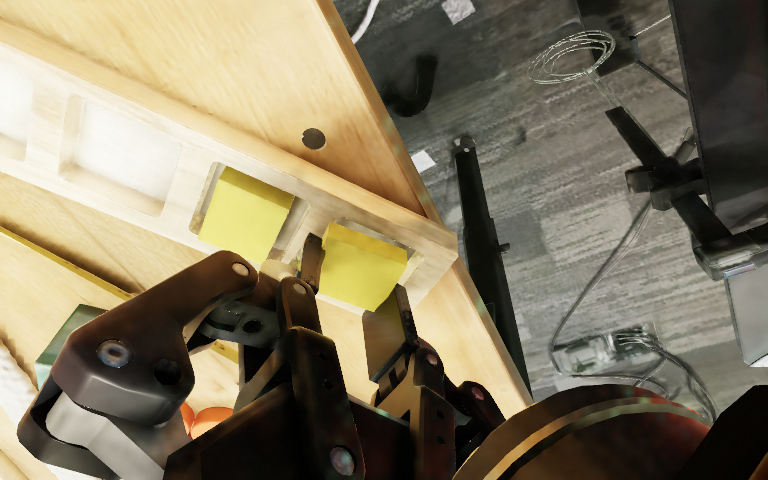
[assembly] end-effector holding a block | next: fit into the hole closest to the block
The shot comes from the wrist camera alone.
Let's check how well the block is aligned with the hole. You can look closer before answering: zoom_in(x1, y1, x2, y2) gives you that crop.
zoom_in(230, 100, 480, 350)
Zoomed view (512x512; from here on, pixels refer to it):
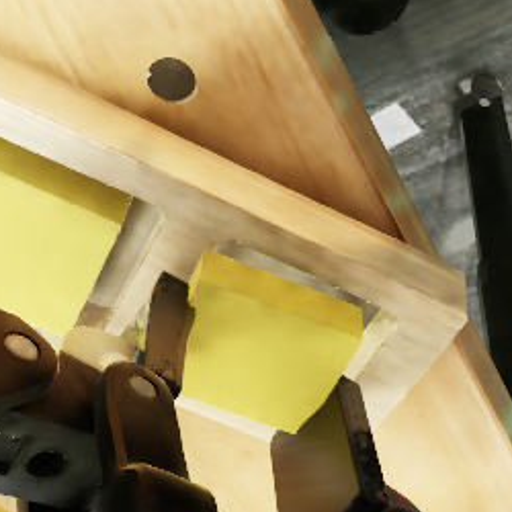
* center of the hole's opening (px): [271, 341]
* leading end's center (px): [256, 329]
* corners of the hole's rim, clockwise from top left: [223, 234], [402, 316], [312, 433], [147, 364]
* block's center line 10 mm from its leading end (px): [254, 361]
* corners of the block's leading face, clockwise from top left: [202, 246], [362, 306], [305, 404], [153, 350]
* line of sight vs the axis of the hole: 41 degrees
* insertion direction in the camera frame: [0.05, -0.61, 0.79]
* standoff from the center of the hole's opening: 10 mm
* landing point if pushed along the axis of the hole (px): [261, 298]
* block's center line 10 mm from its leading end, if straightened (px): [251, 364]
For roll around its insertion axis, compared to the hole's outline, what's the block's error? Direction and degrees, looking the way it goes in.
Counterclockwise 3°
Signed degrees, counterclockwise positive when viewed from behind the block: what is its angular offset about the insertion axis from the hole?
+3
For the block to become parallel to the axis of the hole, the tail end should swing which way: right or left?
left
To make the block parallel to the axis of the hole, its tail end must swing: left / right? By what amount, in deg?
3 degrees left
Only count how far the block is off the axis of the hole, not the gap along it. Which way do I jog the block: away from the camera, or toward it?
away
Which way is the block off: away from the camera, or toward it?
toward
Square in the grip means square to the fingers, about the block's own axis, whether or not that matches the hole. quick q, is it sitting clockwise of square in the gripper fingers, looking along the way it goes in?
no
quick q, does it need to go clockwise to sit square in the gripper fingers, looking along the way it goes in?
yes
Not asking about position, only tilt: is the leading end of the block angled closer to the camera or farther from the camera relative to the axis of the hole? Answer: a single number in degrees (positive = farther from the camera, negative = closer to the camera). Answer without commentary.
5
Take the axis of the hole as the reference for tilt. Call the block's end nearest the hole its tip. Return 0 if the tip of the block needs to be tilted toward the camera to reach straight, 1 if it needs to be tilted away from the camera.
0
